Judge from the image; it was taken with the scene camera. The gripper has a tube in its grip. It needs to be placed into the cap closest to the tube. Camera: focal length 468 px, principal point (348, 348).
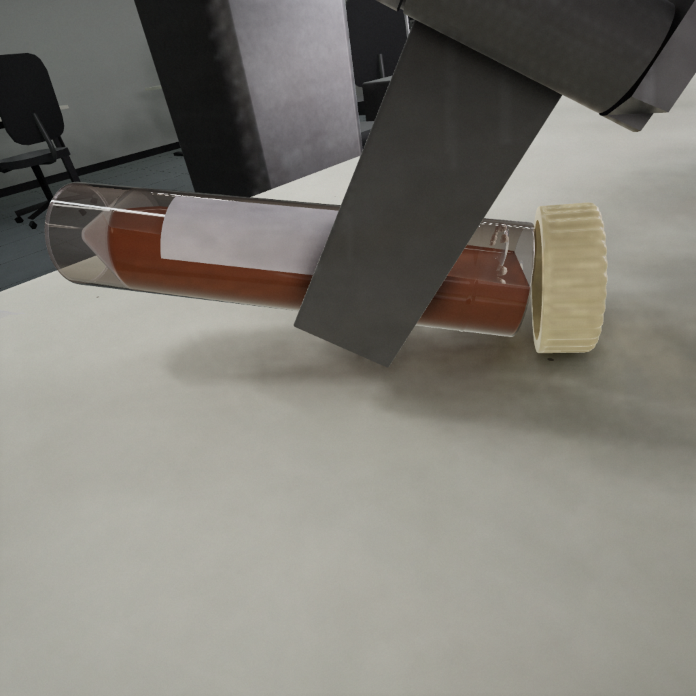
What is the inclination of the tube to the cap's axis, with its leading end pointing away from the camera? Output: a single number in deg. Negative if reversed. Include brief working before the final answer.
If it were straight, the tube would be seen about 87° from end-on
It's seen about 78° from end-on
Its back end leans 87 - 78 = 9° towards the camera, so its leading end points away from the camera
So: 9
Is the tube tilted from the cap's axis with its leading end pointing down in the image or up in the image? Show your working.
Leading end at (519, 280)
50 mm back along its center line: (317, 258)
If it were straight, that would be at (325, 288)
The difference has a component of 29.4 px up in the image
At about 3.83 px/mm, that's 29.4 / 3.83 = 7.7 mm
Its back end leans asin(7.7 / 50) = 9° that way, so its leading end points down in the image
So: down
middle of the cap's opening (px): (537, 280)
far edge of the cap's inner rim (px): (532, 281)
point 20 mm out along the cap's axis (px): (451, 284)
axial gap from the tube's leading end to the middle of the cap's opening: 3.8 mm
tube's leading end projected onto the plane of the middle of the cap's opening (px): (536, 280)
